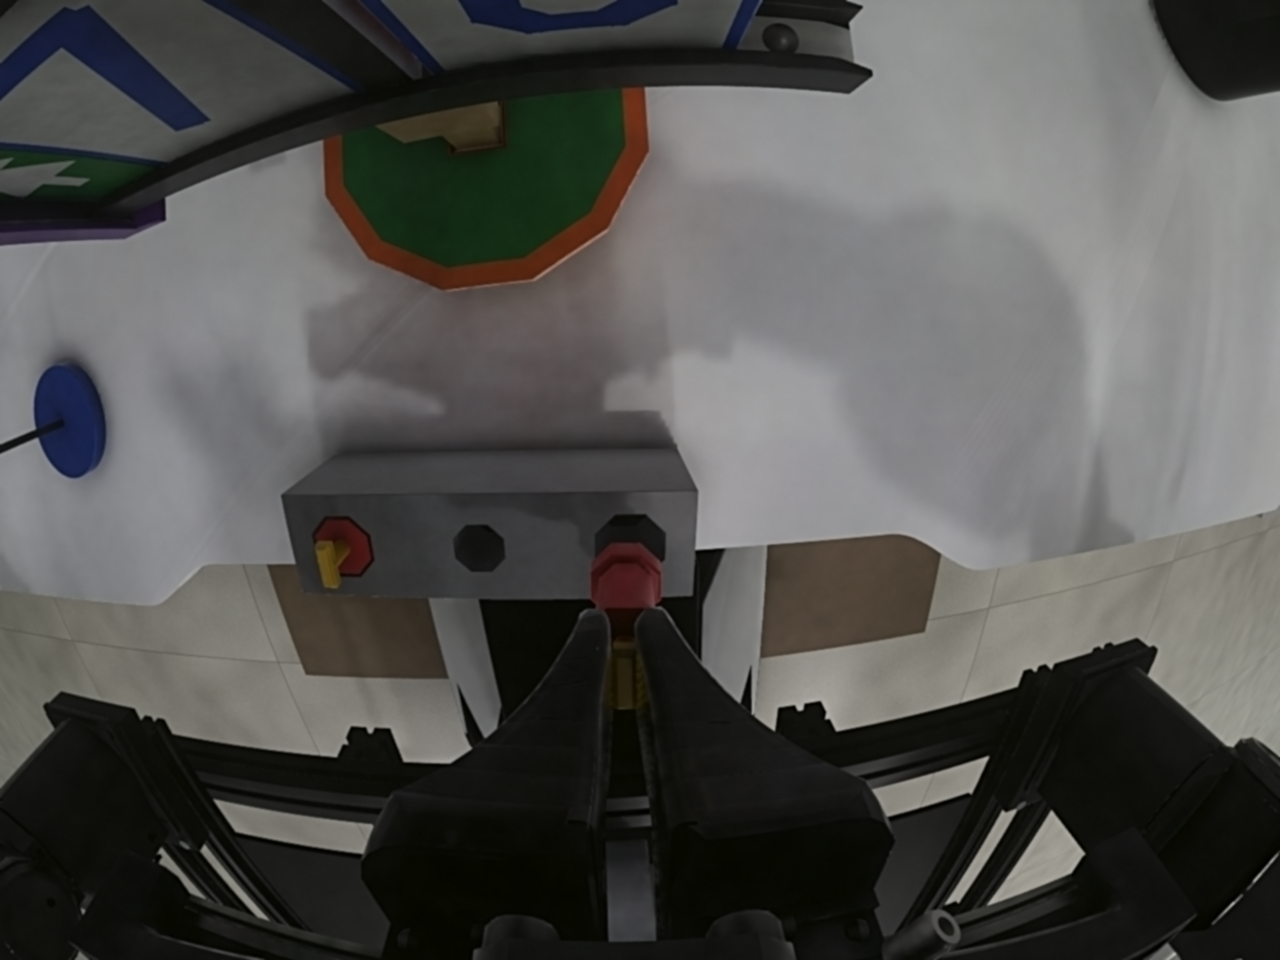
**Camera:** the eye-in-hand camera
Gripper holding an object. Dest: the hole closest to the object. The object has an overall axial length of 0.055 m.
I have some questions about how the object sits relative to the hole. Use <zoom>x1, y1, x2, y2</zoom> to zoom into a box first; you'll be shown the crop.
<zoom>410, 430, 750, 770</zoom>
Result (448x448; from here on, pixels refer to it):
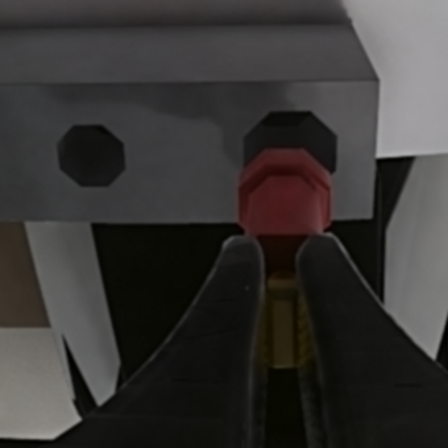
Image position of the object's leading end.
(284, 188)
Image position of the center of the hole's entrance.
(290, 154)
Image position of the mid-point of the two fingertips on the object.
(282, 285)
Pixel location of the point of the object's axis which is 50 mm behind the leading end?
(283, 317)
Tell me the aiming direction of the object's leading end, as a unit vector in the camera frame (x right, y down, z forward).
[-0.02, -0.25, 0.97]
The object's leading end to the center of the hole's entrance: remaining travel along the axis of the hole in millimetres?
12.6 mm
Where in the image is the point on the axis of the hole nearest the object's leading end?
(293, 180)
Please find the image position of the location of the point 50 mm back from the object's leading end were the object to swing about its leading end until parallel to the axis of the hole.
(302, 338)
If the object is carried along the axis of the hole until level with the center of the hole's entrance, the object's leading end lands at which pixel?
(281, 162)
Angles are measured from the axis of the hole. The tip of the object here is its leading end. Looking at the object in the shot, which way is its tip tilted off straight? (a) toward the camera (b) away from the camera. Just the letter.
b
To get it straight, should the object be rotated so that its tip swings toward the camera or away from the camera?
Toward the camera
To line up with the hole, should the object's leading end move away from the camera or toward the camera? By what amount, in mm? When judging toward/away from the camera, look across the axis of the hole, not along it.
toward, 1.7 mm
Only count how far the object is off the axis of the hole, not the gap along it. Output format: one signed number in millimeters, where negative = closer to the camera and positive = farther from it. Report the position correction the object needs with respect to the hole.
-1.7
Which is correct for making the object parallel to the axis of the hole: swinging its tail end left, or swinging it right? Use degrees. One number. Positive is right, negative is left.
3
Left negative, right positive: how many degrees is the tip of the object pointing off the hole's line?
3°
